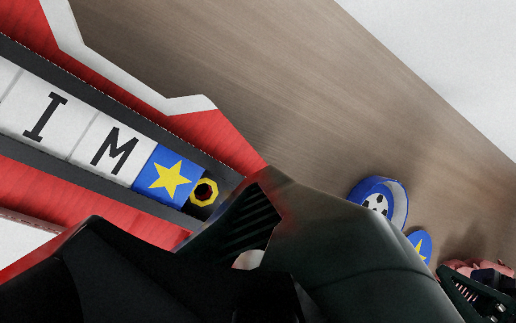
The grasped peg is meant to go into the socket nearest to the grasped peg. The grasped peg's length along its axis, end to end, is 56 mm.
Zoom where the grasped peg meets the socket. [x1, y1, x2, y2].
[160, 140, 260, 240]
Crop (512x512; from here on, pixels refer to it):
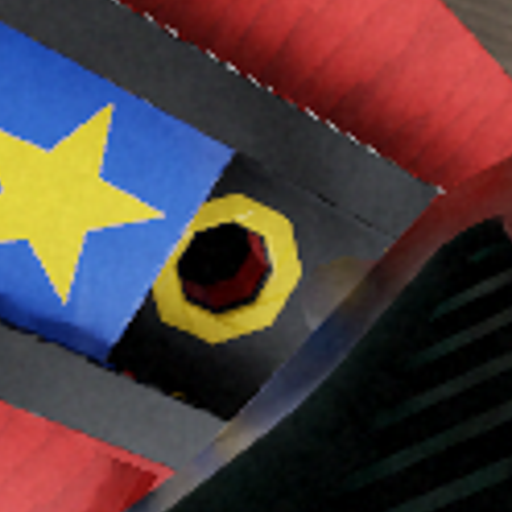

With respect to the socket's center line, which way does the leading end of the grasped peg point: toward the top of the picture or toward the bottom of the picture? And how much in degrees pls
Unclear from this view: somewhere between 4° down and 40° down. I'd look again from closer, or from another side.

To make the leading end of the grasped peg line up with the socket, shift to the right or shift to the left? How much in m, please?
0.0096 m left

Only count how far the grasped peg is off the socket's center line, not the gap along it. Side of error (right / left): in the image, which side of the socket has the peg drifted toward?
Right

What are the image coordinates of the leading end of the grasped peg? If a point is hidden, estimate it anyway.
(330, 297)

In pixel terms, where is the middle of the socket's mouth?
(226, 269)

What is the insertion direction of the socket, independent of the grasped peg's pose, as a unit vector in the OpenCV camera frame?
[-0.42, -0.19, 0.89]

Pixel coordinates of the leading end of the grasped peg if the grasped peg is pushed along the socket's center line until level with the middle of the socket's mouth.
(302, 266)
